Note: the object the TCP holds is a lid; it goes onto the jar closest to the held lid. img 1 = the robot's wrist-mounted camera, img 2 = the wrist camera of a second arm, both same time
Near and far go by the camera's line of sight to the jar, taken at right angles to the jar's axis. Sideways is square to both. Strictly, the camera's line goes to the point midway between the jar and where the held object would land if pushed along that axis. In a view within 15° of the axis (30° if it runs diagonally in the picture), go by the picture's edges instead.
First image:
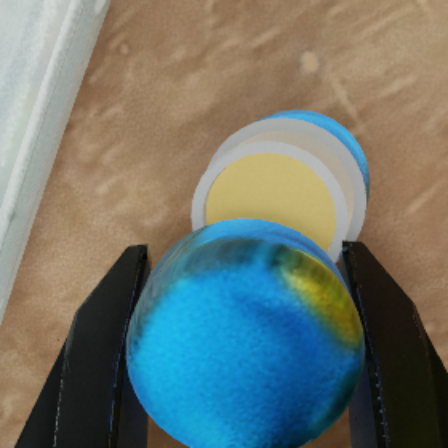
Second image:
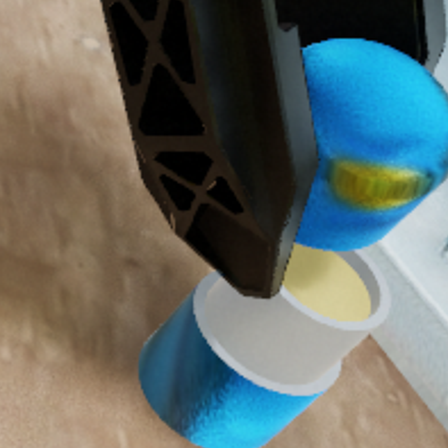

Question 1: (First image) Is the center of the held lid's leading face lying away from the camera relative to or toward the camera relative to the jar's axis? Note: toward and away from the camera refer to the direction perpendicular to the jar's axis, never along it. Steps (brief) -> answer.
The first image: leading end at [245, 318], jar at [268, 219]
The second image: leading end at [311, 177], jar at [324, 273]
Let g be the gap along the axis, d the offset away from the first image's camera, and s the offset to the right in the first image
s ≈ 5.8 mm
In the first image it looks 14.9 mm out along the axis: 0.27 g + 0.96 d - 0.08 s = 14.9
In the second image it looks 11.1 mm out along the axis: 0.84 g + 0.29 d - 0.46 s = 11.1
Solving: g = 12.0 mm, d = 12.6 mm
Answer: away

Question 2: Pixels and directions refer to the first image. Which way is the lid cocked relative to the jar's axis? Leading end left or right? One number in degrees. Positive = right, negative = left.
-9

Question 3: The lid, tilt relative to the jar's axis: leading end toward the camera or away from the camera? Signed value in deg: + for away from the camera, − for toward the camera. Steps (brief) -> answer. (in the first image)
Leading end at [245, 318]
10 mm back along its center line: [245, 340]
If it were straight, that would be at [232, 340]
The difference has a component of 7.2 px toward the camera
At about 6.16 px/mm, that's 7.2 / 6.16 = 1.2 mm
Its back end leans asin(1.2 / 10) = 7° that way, so its leading end points away from the camera
Answer: +7

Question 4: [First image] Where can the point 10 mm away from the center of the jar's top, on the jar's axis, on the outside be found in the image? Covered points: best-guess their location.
[257, 232]

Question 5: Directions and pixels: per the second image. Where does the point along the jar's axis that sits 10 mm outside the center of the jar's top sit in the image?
[361, 237]

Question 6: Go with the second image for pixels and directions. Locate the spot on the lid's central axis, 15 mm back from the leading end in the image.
[360, 123]

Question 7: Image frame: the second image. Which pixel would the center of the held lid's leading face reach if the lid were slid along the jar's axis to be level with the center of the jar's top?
[269, 222]

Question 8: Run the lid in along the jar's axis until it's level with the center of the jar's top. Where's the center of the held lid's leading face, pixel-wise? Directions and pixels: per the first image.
[258, 295]
